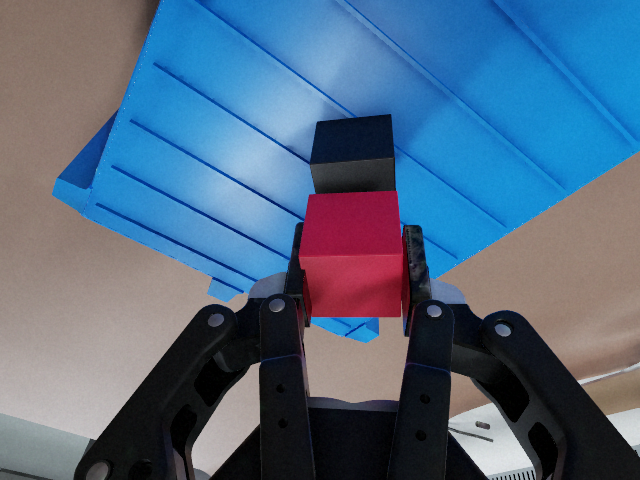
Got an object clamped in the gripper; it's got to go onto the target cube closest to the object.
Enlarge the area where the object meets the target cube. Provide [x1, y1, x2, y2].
[240, 100, 490, 350]
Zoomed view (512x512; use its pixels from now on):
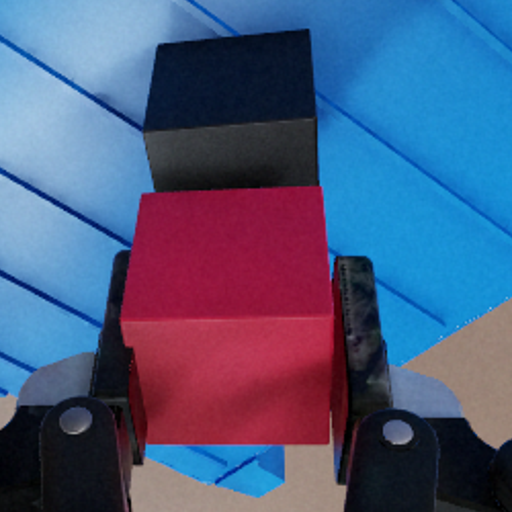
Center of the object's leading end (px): [235, 256]
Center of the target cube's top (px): [236, 192]
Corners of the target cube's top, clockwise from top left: [140, 130], [317, 115], [322, 248], [167, 257]
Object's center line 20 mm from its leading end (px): [232, 325]
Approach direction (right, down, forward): [0.08, -0.71, 0.70]
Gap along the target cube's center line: 1.35 cm
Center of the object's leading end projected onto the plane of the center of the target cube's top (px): [236, 213]
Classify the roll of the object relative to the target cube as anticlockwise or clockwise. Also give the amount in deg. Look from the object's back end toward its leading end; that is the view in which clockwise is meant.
2 degrees clockwise
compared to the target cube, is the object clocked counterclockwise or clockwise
clockwise
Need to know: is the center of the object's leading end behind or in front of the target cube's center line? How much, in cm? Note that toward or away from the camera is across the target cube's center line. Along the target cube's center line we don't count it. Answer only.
0.60 cm behind
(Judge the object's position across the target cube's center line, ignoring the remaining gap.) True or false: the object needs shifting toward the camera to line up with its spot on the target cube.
True
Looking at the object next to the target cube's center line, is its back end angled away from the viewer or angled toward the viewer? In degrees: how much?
2 degrees toward
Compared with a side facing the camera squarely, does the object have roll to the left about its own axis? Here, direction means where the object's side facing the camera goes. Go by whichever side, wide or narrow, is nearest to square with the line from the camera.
Yes
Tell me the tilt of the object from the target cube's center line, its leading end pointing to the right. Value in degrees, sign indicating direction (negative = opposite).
0
